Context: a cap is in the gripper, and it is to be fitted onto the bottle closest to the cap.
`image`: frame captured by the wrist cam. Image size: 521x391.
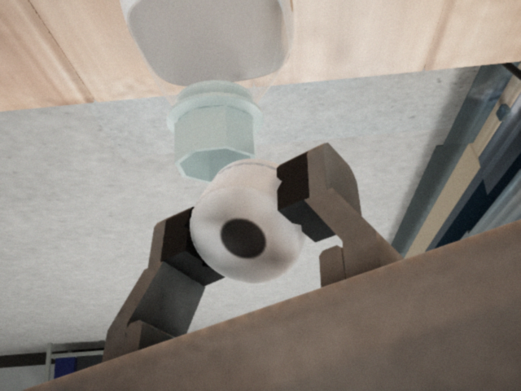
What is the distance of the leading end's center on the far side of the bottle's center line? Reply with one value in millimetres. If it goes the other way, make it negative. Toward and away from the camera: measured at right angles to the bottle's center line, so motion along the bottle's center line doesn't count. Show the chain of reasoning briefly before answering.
Leading end at (259, 206), bottle at (217, 166)
Gap along the axis ≈ 15.4 mm
Pushed straight on, it lands at (256, 159)
Its miss has a component of 4.7 px toward the camera
Scale that way ≈ 1.46 px/mm
Offset = 4.7 / 1.46 = 3.2 mm
So: -3.2
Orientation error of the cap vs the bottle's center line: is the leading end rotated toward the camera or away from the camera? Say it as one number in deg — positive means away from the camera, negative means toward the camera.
37
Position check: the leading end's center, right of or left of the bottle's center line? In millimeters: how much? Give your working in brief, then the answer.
Leading end at (259, 206), bottle at (217, 166)
Gap along the axis ≈ 15.4 mm
Pushed straight on, it lands at (256, 159)
Its miss has a component of 39.7 px right
Scale that way ≈ 3.26 px/mm
Offset = 39.7 / 3.26 = 12.2 mm
So: right, 12.2 mm
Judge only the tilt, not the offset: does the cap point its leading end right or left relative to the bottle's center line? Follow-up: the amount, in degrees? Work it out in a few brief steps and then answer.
Leading end at (259, 206)
10 mm back along its center line: (250, 224)
If it were straight, that would be at (262, 238)
The difference has a component of 11.2 px left
At about 3.53 px/mm, that's 11.2 / 3.53 = 3.2 mm
Its rear end leans asin(3.2 / 10) = 19° that way, so its leading end points right
So: right, 19 degrees
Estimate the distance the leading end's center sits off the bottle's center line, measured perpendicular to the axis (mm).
12.6 mm
